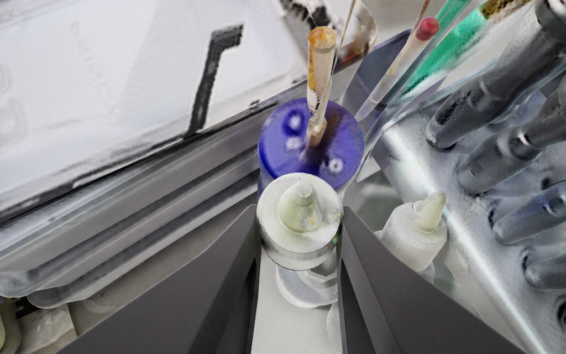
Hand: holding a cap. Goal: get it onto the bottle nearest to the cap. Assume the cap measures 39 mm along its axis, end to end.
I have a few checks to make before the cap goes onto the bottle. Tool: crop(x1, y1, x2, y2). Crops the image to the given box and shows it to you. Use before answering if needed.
crop(210, 164, 400, 354)
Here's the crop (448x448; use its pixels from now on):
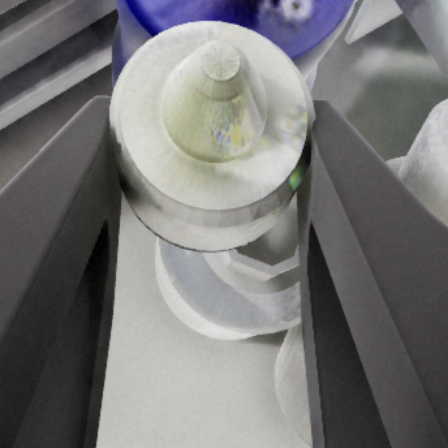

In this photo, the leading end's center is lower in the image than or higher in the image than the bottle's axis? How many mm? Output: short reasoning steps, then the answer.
Leading end at [205, 162], bottle at [269, 217]
Gap along the axis ≈ 37.3 mm
Pushed straight on, it lands at [199, 200]
Its miss has a component of 17.3 px toward the top of the picture
Scale that way ≈ 6.24 px/mm
Offset = 17.3 / 6.24 = 2.8 mm
Answer: 2.8 mm higher

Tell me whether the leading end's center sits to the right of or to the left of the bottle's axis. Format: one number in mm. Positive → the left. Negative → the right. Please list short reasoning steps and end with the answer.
Leading end at [205, 162], bottle at [269, 217]
Gap along the axis ≈ 37.3 mm
Pushed straight on, it lands at [199, 200]
Its miss has a component of 69.7 px to the left
Scale that way ≈ 6.19 px/mm
Offset = 69.7 / 6.19 = 11.3 mm
Answer: 11.3

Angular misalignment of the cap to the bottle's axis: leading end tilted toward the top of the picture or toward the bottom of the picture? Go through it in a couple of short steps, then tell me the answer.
Leading end at [205, 162]
30 mm back along its center line: [210, 87]
If it were straight, that would be at [214, 111]
The difference has a component of 23.9 px toward the top of the picture
At about 10.1 px/mm, that's 23.9 / 10.1 = 2.4 mm
Its top leans asin(2.4 / 30) = 5° that way, so its leading end points toward the bottom of the picture
Answer: Down

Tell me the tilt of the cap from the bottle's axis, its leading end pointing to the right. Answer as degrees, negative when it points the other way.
1
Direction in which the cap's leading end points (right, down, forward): [0.02, 0.37, 0.93]
